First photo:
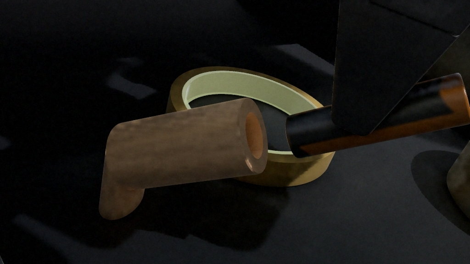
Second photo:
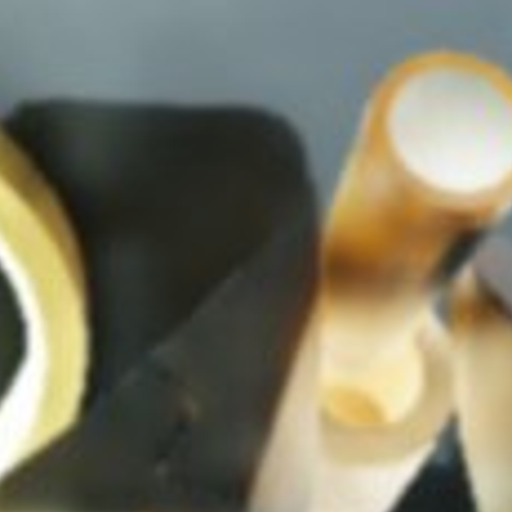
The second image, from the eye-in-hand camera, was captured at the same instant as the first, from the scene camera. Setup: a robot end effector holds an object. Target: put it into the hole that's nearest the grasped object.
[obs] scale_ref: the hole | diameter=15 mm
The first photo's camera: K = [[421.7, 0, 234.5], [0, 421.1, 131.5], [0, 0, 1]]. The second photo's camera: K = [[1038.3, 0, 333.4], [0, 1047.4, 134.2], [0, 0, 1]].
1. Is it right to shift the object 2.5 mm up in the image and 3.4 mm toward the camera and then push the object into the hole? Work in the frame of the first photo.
No. Tilt the object's tail end 4 deg down in the image and 4 deg away from the camera, pivoting on its leading end. Then make that move, and slide it straight in.
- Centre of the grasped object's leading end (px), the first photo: [289, 137]
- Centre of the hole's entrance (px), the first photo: [254, 135]
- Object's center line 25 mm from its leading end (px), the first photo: [369, 119]
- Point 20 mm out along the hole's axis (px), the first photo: [316, 125]
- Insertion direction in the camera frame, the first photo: [-0.91, 0.16, 0.38]
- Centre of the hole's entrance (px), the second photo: [365, 369]
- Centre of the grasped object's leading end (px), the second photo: [353, 314]
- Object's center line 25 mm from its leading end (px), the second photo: [393, 241]
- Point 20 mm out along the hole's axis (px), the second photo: [387, 311]
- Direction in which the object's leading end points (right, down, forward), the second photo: [-0.14, 0.44, 0.89]
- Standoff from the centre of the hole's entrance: 10.4 mm
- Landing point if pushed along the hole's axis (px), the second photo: [344, 343]
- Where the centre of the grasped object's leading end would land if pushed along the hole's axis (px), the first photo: [259, 142]
